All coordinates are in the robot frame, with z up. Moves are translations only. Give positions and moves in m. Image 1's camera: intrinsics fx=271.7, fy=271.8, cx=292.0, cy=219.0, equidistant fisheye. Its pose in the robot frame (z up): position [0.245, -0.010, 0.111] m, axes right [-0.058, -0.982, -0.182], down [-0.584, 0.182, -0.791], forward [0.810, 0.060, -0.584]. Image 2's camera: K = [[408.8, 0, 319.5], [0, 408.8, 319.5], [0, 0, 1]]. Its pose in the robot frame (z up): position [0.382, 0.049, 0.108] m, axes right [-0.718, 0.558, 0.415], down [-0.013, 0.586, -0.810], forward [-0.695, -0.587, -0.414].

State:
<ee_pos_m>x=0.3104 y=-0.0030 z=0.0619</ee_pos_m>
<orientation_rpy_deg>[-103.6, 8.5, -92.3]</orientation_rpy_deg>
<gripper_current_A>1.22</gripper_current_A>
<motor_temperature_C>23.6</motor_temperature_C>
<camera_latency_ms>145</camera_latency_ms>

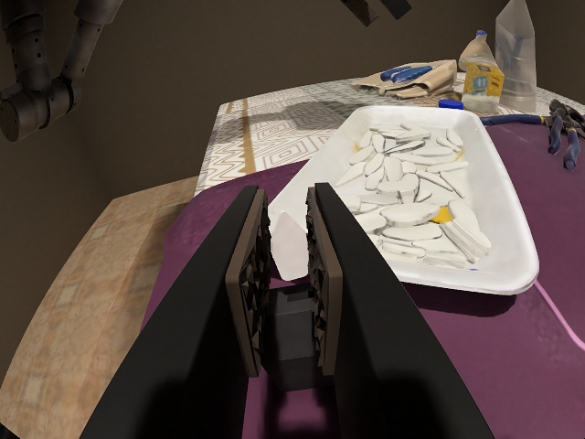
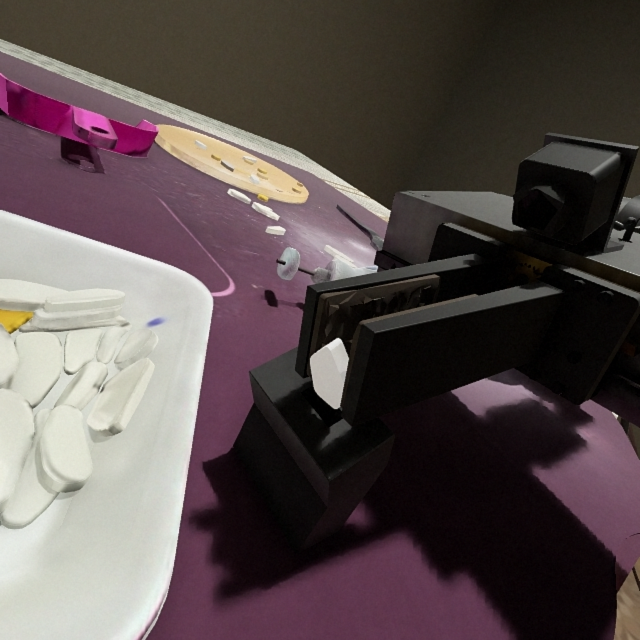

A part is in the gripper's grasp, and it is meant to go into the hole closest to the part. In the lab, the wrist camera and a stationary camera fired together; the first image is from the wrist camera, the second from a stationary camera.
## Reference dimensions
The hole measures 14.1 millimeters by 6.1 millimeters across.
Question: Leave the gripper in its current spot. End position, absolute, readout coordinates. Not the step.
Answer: x=0.3104 y=-0.0030 z=0.0619
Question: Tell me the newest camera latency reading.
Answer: 145 ms
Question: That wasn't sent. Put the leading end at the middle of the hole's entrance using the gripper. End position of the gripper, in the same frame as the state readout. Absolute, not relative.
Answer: x=0.3073 y=-0.0062 z=0.0558
